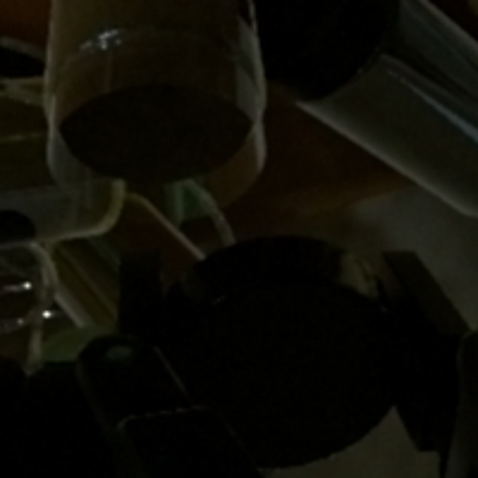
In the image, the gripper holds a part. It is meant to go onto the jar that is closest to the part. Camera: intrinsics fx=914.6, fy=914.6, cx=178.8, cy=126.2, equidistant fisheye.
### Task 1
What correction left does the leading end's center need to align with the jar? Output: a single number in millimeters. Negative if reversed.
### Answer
18.8
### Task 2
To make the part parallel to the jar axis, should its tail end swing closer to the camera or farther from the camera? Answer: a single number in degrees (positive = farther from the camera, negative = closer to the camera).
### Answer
22
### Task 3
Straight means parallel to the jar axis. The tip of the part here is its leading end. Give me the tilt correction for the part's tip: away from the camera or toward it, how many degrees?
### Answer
Toward the camera, 22°
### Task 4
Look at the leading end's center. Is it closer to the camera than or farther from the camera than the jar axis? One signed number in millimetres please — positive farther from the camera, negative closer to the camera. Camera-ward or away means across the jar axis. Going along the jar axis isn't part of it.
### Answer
18.4
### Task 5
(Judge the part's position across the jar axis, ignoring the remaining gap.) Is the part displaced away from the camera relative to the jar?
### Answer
Yes
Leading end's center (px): [273, 335]
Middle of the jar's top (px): [155, 123]
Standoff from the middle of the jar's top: 37.2 mm
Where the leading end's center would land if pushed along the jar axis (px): [255, 176]
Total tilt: 22°
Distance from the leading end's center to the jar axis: 26.3 mm
